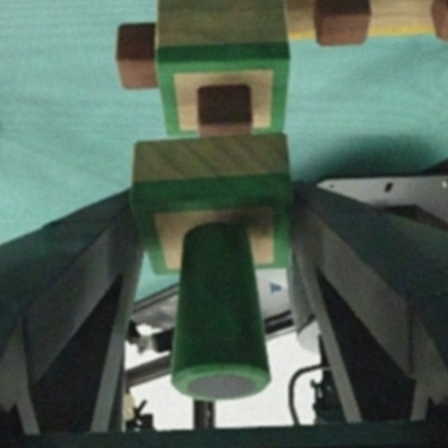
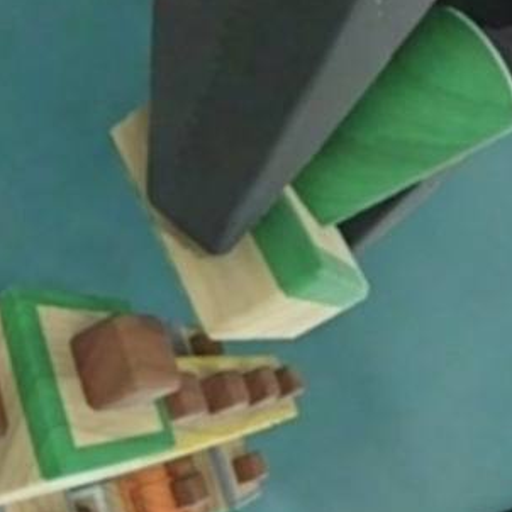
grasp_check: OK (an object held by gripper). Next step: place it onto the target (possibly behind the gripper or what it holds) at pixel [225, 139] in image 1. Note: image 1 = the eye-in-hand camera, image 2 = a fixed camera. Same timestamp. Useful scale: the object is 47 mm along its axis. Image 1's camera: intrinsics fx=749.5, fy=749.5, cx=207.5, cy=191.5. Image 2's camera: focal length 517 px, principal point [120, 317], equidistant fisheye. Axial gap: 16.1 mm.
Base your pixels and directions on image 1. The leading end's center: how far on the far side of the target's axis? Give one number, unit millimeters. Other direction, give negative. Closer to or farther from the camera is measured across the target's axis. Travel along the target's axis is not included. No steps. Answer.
-9.3
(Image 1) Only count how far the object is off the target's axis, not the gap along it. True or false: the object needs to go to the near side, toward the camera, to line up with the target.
False
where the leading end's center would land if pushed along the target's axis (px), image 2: [126, 293]
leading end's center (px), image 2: [207, 244]
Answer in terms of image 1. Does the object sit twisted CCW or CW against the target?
It sits twisted 2° CCW.
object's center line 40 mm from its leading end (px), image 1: [220, 350]
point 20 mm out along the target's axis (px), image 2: [261, 292]
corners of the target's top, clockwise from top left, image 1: [197, 125], [252, 123], [251, 152], [200, 154]
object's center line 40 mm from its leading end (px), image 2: [440, 89]
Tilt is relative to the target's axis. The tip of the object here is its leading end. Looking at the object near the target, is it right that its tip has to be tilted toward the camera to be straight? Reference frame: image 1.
Yes
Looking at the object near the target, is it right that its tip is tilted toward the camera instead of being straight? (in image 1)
No
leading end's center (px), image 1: [214, 177]
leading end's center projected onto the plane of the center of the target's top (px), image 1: [212, 117]
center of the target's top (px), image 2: [154, 347]
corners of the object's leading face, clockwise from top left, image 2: [102, 131], [210, 185], [289, 340], [201, 343]
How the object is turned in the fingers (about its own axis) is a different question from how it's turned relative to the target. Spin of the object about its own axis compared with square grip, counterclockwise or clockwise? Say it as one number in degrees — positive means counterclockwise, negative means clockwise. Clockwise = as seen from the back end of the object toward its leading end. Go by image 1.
+2
